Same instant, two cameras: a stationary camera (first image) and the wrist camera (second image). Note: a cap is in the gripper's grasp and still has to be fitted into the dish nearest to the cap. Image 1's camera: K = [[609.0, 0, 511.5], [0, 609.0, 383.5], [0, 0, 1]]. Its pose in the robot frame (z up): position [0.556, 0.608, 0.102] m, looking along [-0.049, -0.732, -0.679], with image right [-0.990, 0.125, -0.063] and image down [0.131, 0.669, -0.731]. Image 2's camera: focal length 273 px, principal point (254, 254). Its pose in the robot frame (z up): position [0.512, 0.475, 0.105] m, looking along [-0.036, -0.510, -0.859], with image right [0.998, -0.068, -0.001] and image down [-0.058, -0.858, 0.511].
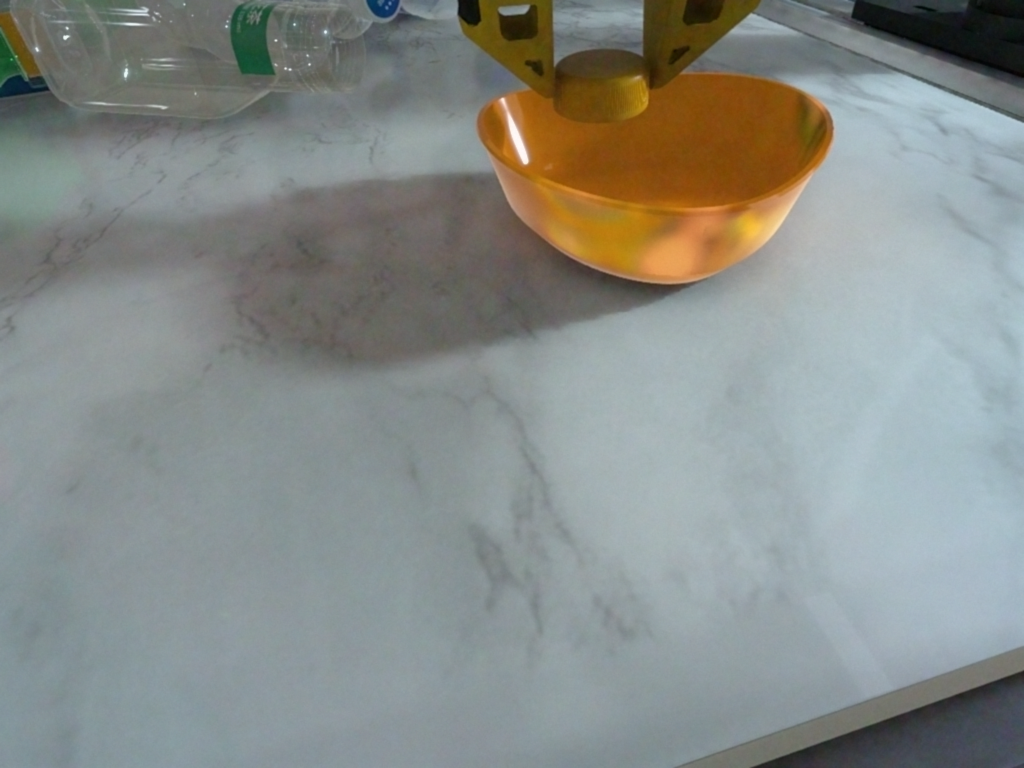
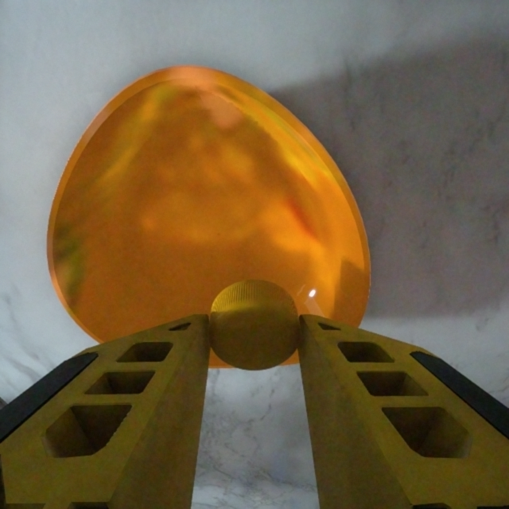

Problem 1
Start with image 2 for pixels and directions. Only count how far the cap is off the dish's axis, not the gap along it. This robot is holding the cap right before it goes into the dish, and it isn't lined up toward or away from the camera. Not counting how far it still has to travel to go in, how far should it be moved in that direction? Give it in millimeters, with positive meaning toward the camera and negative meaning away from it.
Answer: +13.4 mm

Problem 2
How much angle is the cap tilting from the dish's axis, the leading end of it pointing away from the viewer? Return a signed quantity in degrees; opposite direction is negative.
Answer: 3

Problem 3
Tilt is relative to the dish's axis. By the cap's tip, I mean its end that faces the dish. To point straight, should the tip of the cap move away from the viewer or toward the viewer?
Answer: toward
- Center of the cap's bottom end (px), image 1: (599, 103)
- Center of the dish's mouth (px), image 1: (647, 124)
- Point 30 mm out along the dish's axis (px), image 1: (657, 11)
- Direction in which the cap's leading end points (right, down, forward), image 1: [0.07, 0.69, 0.72]
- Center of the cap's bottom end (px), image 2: (254, 315)
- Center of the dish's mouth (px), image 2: (216, 277)
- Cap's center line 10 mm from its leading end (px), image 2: (254, 336)
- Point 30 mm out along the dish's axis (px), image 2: (201, 351)
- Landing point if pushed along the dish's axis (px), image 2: (254, 311)
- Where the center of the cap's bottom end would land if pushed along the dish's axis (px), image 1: (599, 110)

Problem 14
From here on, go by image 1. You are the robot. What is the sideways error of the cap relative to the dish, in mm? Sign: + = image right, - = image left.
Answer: -15.2 mm

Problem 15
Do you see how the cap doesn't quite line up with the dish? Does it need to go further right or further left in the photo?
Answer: It needs to go further right.

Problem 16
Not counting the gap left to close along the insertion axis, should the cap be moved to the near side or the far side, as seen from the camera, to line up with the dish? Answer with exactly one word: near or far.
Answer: near

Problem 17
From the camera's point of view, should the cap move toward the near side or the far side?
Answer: Toward the near side.
